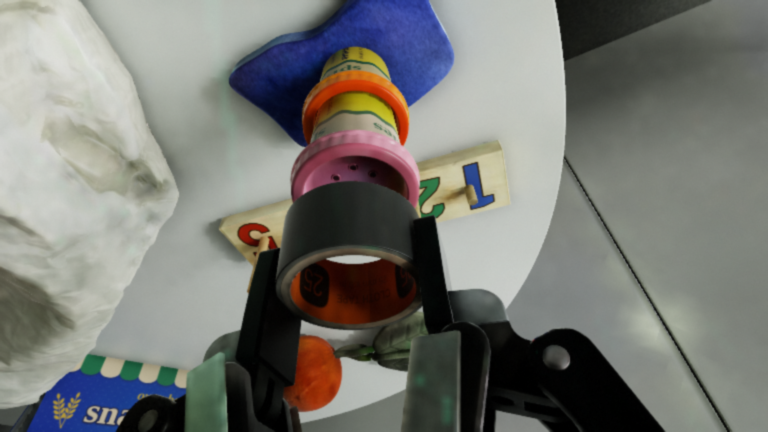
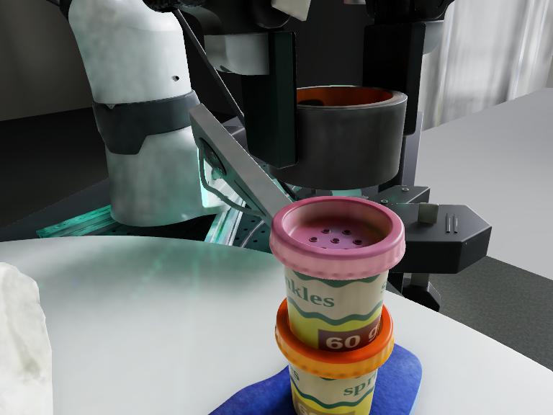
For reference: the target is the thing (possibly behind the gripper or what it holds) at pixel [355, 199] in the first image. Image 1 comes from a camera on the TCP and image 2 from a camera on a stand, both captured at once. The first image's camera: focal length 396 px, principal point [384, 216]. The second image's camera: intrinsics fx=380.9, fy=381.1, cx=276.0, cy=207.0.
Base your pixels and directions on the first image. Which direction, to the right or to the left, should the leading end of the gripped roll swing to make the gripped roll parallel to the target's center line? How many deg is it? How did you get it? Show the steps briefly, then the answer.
Leading end at [353, 230]
20 mm back along its center line: [353, 278]
If it were straight, that would be at [352, 277]
The difference has a component of 1.1 px to the right
At about 3.24 px/mm, that's 1.1 / 3.24 = 0.3 mm
Its back end leans asin(0.3 / 20) = 1° that way, so its leading end points to the left
Answer: Right, 1°
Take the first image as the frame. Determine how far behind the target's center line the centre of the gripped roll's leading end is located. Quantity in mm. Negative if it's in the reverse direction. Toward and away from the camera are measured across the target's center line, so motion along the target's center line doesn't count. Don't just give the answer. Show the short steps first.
The first image: leading end at [353, 230], target at [355, 199]
The second image: leading end at [331, 166], target at [335, 219]
Let g be the gap along the axis, d the offset away from the first image's camera, and s the offset to the right in the first image
s ≈ -0.3 mm
In the first image it looks 10.8 mm out along the axis: 0.67 g + 0.74 d = 10.8
In the second image it looks 19.4 mm out along the axis: 0.89 g - 0.43 d + 0.15 s = 19.4
Solving: g = 20.1 mm, d = -3.6 mm
Answer: -3.6
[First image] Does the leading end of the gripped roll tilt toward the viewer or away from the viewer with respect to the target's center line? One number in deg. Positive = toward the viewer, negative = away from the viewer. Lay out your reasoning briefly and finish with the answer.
If it were straight, the gripped roll would be seen about 47° from end-on
It's seen about 48° from end-on
Its back end leans 48 - 47 = 1° away from the viewer, so its leading end points toward the viewer
Answer: 1
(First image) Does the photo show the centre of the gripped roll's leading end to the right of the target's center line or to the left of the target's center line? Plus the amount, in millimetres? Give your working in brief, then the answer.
Leading end at [353, 230], target at [355, 199]
Gap along the axis ≈ 20.1 mm
Pushed straight on, it lands at [354, 192]
Its miss has a component of 0.9 px to the left
Scale that way ≈ 2.61 px/mm
Offset = 0.9 / 2.61 = 0.3 mm
Answer: Left, 0.3 mm
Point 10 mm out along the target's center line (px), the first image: [354, 217]
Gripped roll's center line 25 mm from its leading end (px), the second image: [333, 96]
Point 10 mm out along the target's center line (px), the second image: [335, 195]
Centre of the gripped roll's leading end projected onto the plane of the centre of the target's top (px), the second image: [331, 215]
